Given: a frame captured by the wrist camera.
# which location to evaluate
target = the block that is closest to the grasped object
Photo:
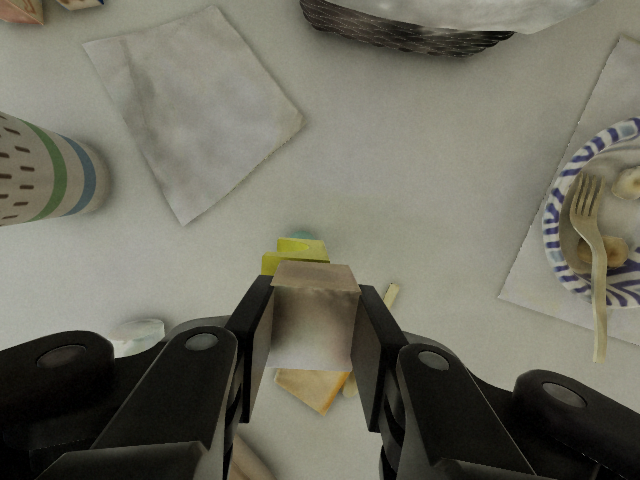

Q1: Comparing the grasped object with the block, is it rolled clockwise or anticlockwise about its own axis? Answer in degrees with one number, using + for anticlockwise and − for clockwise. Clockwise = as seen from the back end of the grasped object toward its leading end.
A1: 0

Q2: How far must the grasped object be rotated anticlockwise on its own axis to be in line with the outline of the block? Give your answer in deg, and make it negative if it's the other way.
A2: 0

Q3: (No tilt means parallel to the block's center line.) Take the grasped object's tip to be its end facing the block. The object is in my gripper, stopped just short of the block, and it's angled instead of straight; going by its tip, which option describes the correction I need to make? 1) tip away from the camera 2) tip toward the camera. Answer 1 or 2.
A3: 1

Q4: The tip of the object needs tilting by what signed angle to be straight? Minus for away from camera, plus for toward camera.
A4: -3°
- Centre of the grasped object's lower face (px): [312, 294]
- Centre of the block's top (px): [293, 290]
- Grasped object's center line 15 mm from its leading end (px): [312, 310]
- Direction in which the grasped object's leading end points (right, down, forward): [-0.03, -0.20, 0.98]
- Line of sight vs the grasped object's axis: 23°
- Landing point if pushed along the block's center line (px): [312, 290]
